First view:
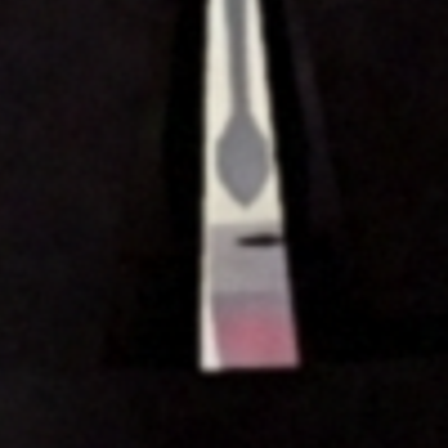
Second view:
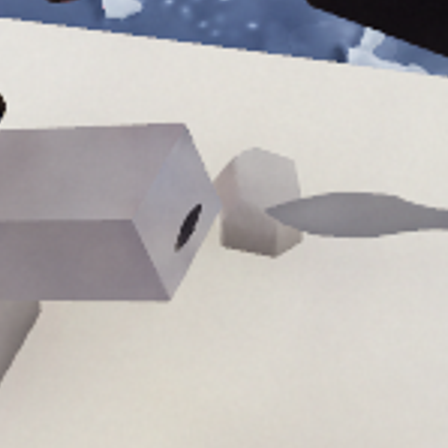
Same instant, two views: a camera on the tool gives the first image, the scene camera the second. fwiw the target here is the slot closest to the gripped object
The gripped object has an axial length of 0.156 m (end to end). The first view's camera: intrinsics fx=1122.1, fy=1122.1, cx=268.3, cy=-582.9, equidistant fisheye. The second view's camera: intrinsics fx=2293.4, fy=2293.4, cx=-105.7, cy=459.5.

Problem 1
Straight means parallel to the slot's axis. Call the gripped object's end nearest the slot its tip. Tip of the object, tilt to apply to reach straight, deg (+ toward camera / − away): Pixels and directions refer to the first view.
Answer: -4°
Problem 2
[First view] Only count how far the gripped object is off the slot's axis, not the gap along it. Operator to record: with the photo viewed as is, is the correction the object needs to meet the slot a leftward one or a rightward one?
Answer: Rightward
